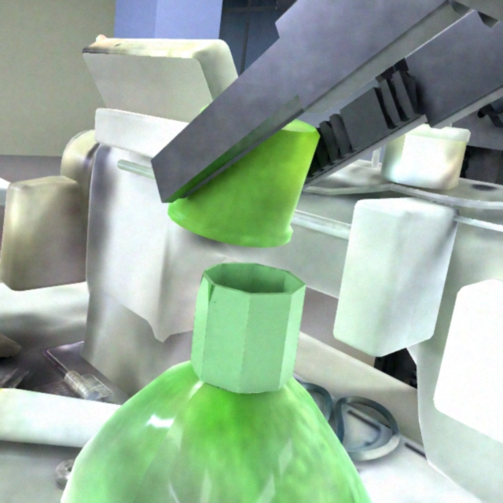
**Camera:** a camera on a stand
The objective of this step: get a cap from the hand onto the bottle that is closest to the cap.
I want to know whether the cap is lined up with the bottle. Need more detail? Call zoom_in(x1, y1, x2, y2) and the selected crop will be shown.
zoom_in(120, 80, 400, 360)
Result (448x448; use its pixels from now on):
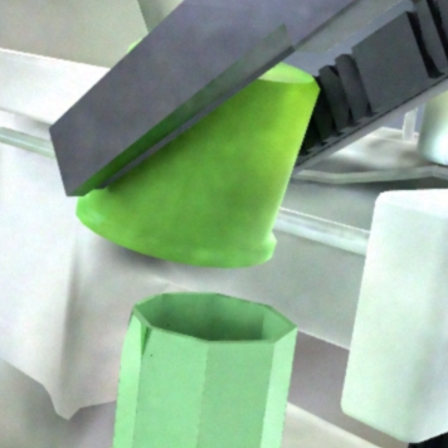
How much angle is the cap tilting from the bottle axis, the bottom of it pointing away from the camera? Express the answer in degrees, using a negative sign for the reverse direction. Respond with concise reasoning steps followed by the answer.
If it were straight, the cap would be seen about 78° from end-on
It's seen about 71° from end-on
Its upper end leans 78 - 71 = 7° towards the camera, so its bottom points away from the camera
Answer: 7
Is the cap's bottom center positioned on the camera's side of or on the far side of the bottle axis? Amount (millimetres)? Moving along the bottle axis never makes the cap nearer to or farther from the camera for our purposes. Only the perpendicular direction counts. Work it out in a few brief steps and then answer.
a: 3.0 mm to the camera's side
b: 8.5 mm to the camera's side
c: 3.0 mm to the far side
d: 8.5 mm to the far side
Bottom at (174, 233), bottle at (211, 315)
Gap along the axis ≈ 12.2 mm
Pushed straight on, it lands at (167, 296)
Its miss has a component of 13.4 px away from the camera
Scale that way ≈ 1.57 px/mm
Offset = 13.4 / 1.57 = 8.5 mm
Answer: d
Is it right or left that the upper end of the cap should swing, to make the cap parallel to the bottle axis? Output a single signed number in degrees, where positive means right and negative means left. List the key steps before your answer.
Bottom at (174, 233)
20 mm back along its center line: (197, 128)
If it were straight, that would be at (187, 124)
The difference has a component of 11.1 px right
At about 5.62 px/mm, that's 11.1 / 5.62 = 2.0 mm
Its upper end leans asin(2.0 / 20) = 6° that way, so its bottom points left
Answer: -6
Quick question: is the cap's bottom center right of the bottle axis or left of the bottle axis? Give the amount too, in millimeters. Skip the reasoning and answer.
Left, 8.6 mm
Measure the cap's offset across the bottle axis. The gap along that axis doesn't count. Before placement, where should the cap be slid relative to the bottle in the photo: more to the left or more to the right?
It should be slid more to the right.
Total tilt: 9°
